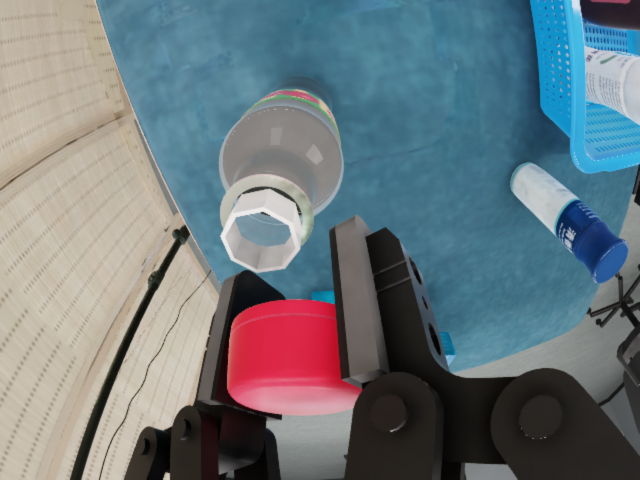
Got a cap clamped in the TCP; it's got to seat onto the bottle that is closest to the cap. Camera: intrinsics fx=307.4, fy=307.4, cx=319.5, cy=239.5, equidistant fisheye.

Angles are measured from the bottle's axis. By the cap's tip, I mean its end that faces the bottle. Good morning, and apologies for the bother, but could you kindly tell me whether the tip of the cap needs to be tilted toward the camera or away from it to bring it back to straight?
Away
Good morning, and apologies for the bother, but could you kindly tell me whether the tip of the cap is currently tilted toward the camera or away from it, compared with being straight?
Toward
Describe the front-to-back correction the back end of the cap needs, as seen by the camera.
Leaning toward the camera
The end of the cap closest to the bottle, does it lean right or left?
It leans left.
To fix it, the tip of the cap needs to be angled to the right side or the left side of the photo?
It needs to be angled to the right side.
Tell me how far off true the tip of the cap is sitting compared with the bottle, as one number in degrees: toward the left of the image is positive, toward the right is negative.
3°
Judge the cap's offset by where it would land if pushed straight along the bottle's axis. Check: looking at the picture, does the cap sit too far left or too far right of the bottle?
Too far right
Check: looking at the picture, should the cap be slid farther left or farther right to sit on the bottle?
Farther left
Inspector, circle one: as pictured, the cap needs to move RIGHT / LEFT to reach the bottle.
Left
